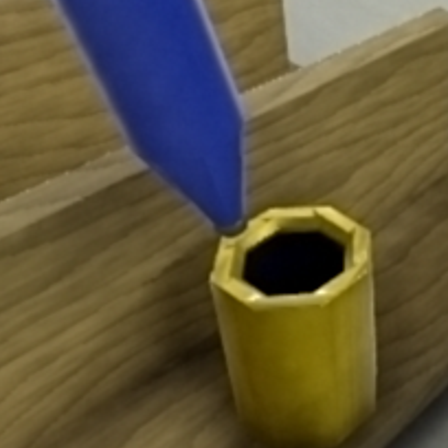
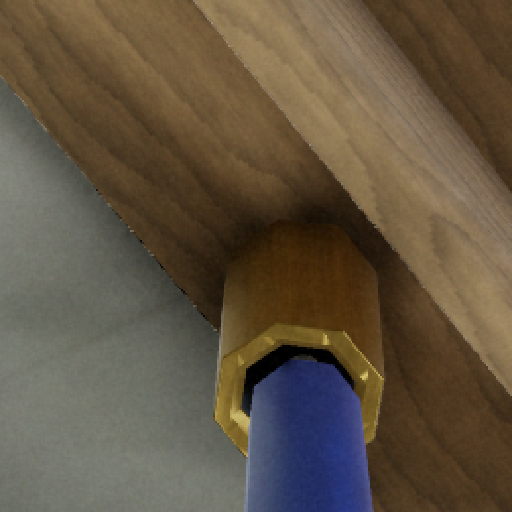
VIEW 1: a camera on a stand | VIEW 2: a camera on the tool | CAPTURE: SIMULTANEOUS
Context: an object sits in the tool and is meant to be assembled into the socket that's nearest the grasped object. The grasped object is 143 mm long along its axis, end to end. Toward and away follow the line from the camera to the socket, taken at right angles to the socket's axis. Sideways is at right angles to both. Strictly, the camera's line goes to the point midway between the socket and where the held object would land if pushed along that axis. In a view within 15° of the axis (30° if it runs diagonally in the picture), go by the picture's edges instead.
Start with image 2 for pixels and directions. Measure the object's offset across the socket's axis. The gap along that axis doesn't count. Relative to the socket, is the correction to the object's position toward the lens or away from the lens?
Away from the lens
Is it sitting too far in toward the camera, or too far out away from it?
Too far in toward the camera
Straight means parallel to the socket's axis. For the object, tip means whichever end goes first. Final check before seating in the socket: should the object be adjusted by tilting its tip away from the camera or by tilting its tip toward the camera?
It should be adjusted by tilting its tip 10° toward the camera.
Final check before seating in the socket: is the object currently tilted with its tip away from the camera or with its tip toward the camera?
It is tilted with its tip 10° away from the camera.
